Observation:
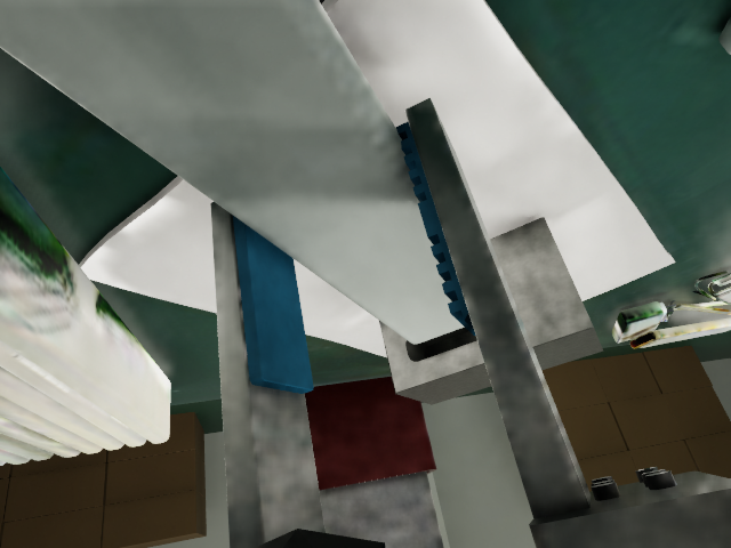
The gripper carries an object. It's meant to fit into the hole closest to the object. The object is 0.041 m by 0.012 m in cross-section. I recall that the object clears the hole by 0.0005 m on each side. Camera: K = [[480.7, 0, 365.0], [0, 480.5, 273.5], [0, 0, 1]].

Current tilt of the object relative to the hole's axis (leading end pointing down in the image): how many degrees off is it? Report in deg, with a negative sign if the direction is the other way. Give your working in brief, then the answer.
Leading end at (451, 317)
50 mm back along its center line: (408, 272)
If it were straight, that would be at (399, 277)
The difference has a component of 3.9 px up in the image
At about 2.82 px/mm, that's 3.9 / 2.82 = 1.4 mm
Its back end leans asin(1.4 / 50) = 2° that way, so its leading end points down in the image
So: 2

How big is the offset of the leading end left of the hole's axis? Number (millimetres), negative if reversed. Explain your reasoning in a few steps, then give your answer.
Leading end at (451, 317), hole at (447, 336)
Gap along the axis ≈ 21.0 mm
Pushed straight in, it lands at (466, 329)
Its miss has a component of 19.6 px right
Scale that way ≈ 2.14 px/mm
Offset = 19.6 / 2.14 = 9.2 mm
So: -9.2

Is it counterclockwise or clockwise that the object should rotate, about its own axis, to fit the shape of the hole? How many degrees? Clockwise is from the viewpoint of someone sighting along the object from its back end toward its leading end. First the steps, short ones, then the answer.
Across its leading end, its midline runs from (406, 334) to (498, 299)
Matched to the hole, that would run from (405, 333) to (499, 300)
So it's rolled about 1° counterclockwise
So: 1° clockwise

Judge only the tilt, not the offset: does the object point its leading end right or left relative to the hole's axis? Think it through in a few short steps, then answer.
Leading end at (451, 317)
50 mm back along its center line: (408, 272)
If it were straight, that would be at (399, 277)
The difference has a component of 8.9 px right
At about 2.83 px/mm, that's 8.9 / 2.83 = 3.1 mm
Its back end leans asin(3.1 / 50) = 4° that way, so its leading end points left
So: Left

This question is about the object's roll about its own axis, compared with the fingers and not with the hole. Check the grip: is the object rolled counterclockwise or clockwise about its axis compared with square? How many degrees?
2° counterclockwise

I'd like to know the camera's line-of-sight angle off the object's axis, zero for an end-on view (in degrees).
24

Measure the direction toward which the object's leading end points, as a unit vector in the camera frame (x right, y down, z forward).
[0.43, 0.37, 0.82]

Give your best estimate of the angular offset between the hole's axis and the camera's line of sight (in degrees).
24

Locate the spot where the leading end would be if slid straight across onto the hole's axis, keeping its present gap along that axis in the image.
(430, 324)
